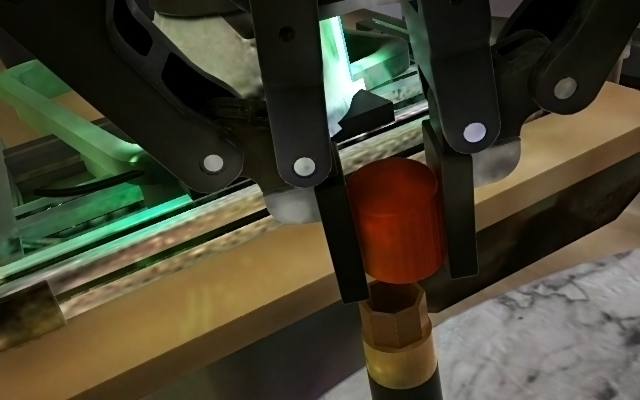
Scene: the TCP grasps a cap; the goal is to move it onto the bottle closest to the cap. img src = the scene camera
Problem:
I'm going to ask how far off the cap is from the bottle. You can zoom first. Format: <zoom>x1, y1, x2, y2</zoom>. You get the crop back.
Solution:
<zoom>250, 120, 530, 400</zoom>
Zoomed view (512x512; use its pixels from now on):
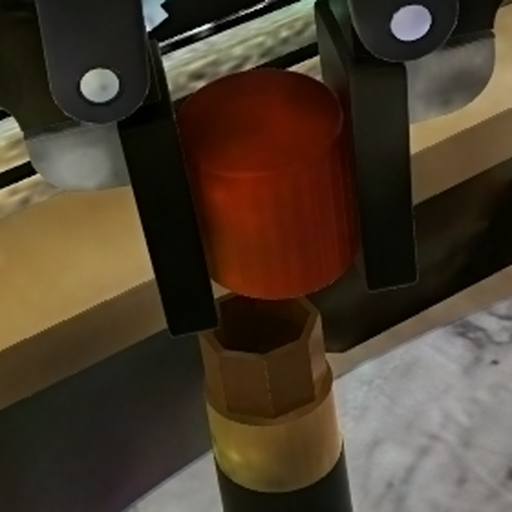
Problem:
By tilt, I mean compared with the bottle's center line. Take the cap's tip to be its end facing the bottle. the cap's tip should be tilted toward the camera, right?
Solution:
yes
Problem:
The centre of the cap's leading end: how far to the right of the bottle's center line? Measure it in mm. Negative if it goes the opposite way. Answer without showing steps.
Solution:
4.3
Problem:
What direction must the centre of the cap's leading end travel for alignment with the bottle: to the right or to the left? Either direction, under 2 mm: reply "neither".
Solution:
Left
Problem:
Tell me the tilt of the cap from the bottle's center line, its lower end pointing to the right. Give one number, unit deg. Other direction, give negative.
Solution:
-0.4
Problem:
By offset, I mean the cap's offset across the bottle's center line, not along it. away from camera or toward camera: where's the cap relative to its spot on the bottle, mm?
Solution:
toward camera, 5.8 mm
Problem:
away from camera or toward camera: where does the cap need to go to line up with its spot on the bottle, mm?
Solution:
away from camera, 5.8 mm
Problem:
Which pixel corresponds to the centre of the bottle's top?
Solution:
[257, 320]
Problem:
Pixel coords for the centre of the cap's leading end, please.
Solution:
[275, 239]
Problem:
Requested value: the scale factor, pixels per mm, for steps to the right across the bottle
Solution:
6.5
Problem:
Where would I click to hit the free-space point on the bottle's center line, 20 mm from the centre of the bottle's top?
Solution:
[240, 212]
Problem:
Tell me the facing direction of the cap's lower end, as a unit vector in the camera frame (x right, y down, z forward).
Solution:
[0.17, 0.75, 0.64]
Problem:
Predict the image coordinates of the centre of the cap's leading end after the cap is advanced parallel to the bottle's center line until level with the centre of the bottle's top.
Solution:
[289, 340]
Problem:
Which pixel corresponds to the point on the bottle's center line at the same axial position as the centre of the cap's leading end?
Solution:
[241, 220]
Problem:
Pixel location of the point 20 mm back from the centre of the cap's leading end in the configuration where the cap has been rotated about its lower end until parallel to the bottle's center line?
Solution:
[257, 116]
